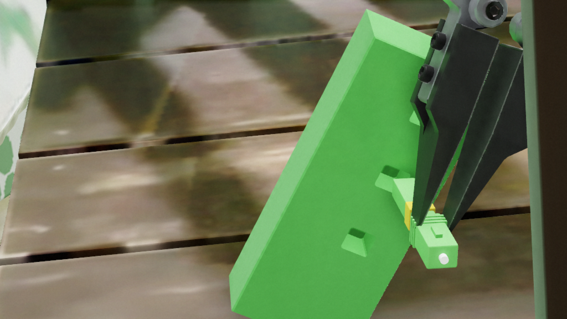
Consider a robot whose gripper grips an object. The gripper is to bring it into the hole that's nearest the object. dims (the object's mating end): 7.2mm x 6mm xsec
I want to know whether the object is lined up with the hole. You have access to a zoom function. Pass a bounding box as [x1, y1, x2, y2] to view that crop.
[360, 150, 460, 250]
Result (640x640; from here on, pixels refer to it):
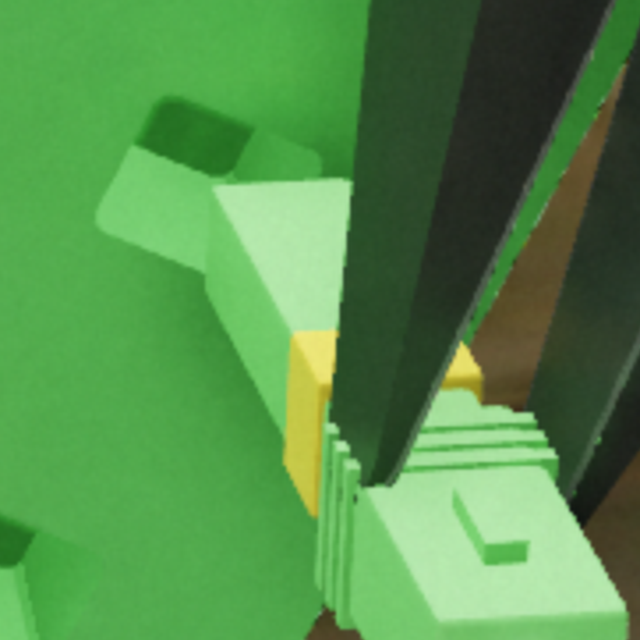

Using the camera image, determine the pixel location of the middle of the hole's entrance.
(209, 191)

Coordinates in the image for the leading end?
(276, 234)

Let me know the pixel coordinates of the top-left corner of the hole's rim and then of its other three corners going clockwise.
(161, 89), (329, 157), (256, 293), (88, 225)

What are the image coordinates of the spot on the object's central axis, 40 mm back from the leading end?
(475, 591)

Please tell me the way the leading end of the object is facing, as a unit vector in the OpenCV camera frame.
[-0.16, -0.39, 0.91]

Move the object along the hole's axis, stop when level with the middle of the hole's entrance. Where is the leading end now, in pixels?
(271, 212)

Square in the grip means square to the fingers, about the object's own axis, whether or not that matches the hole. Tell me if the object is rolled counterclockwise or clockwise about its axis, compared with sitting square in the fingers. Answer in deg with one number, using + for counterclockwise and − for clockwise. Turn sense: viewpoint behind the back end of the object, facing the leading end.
22

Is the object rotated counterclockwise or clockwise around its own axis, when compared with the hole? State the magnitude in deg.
counterclockwise, 24 degrees

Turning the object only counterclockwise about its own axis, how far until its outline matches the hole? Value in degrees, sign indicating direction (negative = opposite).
-24

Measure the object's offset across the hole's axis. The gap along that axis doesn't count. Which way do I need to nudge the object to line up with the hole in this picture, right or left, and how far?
Left, 3 mm

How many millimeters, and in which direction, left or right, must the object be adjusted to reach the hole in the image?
3 mm, left

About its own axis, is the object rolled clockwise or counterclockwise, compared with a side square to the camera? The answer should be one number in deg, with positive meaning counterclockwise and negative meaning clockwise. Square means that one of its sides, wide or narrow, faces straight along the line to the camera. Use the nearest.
-29

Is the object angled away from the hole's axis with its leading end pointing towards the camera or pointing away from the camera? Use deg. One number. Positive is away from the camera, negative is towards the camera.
1

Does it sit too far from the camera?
Yes.

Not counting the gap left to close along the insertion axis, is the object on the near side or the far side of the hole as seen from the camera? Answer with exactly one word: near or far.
far

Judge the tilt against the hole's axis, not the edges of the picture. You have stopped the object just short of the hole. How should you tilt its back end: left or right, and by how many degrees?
Left, 6°
